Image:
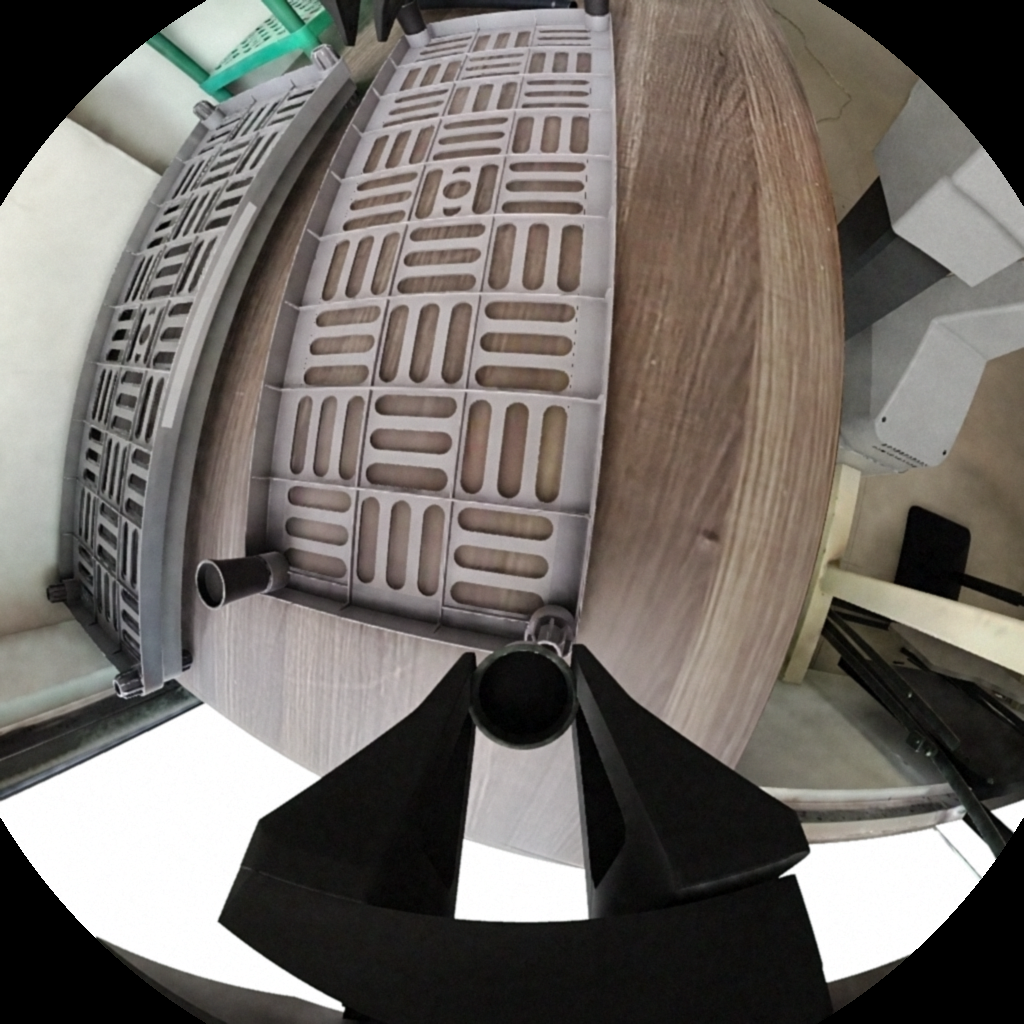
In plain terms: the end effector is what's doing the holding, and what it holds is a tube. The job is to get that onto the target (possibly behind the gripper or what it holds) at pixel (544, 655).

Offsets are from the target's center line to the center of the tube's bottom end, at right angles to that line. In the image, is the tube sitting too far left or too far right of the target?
Left
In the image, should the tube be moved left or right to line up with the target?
Right
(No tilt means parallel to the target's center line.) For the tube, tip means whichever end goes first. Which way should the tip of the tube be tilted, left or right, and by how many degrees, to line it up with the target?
Right, 3.8 degrees
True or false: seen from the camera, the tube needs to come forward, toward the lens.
False
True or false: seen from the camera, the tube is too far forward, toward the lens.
True
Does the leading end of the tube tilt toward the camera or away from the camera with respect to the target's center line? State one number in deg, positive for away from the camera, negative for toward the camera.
15.9
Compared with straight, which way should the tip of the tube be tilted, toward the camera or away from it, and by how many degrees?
Toward the camera, 15.9°
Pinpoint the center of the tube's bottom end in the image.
(523, 672)
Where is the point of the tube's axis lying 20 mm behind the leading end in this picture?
(523, 683)
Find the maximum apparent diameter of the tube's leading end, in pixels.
67
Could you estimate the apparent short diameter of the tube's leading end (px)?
64
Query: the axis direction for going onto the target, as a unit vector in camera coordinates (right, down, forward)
[0.17, -0.03, 0.99]
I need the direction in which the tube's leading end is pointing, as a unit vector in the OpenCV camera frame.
[0.03, 0.22, 0.97]
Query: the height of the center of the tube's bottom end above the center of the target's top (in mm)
34.5
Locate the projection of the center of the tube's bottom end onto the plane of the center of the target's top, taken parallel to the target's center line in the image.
(535, 640)
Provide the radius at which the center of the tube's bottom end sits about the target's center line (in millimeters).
8.1
